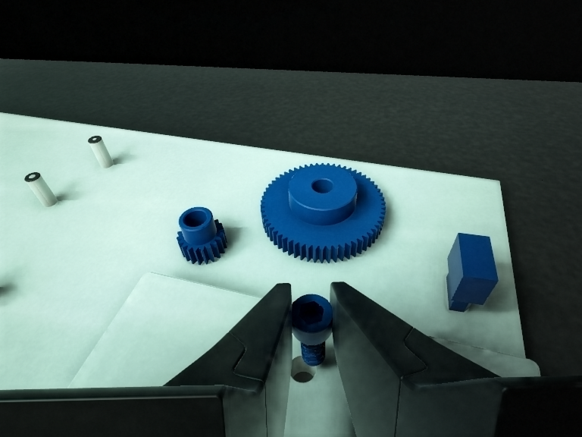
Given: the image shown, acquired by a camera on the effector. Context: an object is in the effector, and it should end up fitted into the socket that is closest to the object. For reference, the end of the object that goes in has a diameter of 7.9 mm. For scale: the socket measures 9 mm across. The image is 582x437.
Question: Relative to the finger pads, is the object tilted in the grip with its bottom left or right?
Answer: right
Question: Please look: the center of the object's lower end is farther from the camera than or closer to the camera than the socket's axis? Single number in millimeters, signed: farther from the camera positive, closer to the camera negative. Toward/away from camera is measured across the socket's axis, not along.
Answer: 3.1
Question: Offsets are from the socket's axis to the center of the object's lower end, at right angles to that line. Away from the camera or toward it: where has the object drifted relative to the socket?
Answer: Away from it
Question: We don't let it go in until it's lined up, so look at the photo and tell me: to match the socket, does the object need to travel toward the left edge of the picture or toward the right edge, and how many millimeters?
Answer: Toward the left edge, 3.8 mm
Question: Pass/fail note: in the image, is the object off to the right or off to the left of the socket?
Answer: Off to the right
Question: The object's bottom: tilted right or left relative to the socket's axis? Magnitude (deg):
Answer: 1° right
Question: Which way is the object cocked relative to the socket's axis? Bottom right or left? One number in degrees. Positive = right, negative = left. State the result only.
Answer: 1
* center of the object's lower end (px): [313, 354]
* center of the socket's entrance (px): [302, 368]
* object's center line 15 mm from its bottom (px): [312, 333]
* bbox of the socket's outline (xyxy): [289, 355, 316, 382]
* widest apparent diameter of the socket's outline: 27 px
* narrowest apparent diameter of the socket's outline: 26 px
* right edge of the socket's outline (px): [316, 368]
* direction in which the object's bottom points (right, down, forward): [0.07, 0.69, 0.72]
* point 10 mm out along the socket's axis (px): [302, 355]
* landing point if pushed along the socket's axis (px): [313, 359]
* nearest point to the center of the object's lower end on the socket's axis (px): [302, 363]
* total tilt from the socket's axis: 1°
